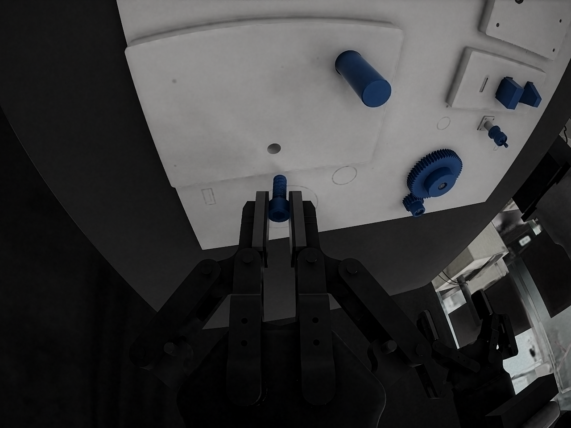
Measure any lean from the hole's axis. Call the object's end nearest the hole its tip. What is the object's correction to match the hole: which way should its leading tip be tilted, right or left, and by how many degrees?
Left, 11.4 degrees

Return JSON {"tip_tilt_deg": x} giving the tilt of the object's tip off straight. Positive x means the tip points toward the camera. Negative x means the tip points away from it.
{"tip_tilt_deg": -3.7}

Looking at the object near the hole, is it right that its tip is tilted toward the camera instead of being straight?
No

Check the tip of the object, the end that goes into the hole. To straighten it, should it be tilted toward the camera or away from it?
Toward the camera

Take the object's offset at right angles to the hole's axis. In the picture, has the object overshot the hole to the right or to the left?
It has overshot to the left.

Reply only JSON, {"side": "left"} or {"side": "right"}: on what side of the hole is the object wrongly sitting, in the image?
{"side": "left"}

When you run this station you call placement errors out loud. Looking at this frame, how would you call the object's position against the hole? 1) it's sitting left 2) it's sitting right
1

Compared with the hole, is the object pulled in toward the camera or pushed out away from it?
Pushed out

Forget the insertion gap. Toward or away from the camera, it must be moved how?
Toward the camera

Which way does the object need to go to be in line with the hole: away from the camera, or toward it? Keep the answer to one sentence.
It needs to go toward the camera.
